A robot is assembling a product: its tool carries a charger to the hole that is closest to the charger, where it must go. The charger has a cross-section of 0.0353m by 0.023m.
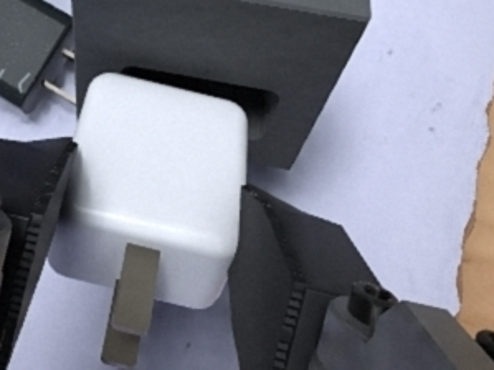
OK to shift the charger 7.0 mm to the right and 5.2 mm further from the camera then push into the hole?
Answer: Not yet. Tilt the charger's rear end 15 deg further from the camera, pivoting on its leading end. Turn it 5 deg anticlockwise, as seen from its rear end. Then make that move, and push it straight in.

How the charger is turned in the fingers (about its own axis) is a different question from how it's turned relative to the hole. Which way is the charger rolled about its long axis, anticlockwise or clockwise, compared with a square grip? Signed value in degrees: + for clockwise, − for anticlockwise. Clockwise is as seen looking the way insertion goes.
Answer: 0
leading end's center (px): (163, 115)
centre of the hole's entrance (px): (195, 104)
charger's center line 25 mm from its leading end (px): (147, 207)
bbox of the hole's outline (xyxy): [118, 64, 282, 141]
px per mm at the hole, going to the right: 4.2
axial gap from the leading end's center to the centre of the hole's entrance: 7.0 mm
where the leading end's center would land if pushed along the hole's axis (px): (167, 88)
